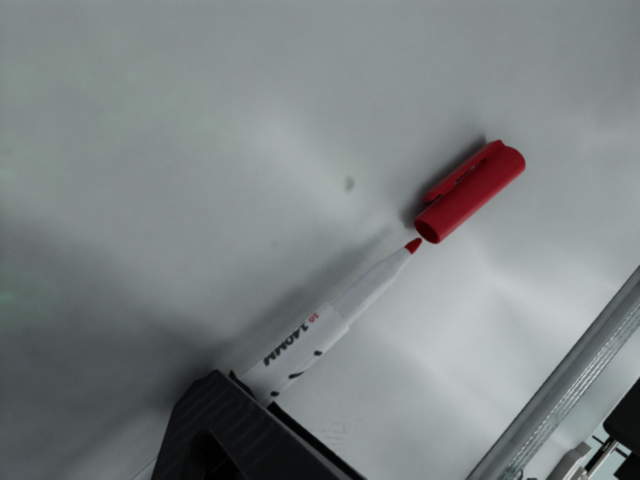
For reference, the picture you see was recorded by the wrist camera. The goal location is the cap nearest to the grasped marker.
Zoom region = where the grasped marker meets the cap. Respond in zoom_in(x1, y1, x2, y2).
zoom_in(350, 180, 480, 310)
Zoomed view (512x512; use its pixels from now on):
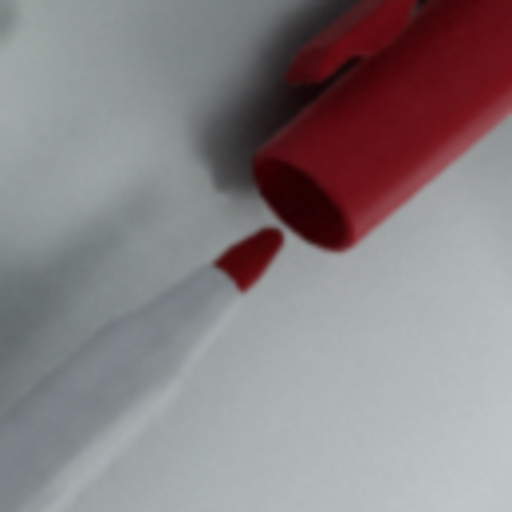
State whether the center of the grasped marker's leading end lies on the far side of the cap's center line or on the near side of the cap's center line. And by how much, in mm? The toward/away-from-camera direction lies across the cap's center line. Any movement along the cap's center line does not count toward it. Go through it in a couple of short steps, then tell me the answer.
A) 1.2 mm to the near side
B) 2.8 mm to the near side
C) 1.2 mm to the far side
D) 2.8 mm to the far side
Leading end at (279, 230), cap at (299, 203)
Gap along the axis ≈ 4.2 mm
Pushed straight in, it lands at (317, 198)
Its miss has a component of 15.8 px to the near side
Scale that way ≈ 5.56 px/mm
Offset = 15.8 / 5.56 = 2.8 mm
Answer: B
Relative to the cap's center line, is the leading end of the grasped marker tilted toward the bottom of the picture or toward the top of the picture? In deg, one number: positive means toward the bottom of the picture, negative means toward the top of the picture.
-2
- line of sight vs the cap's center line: 65°
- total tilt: 3°
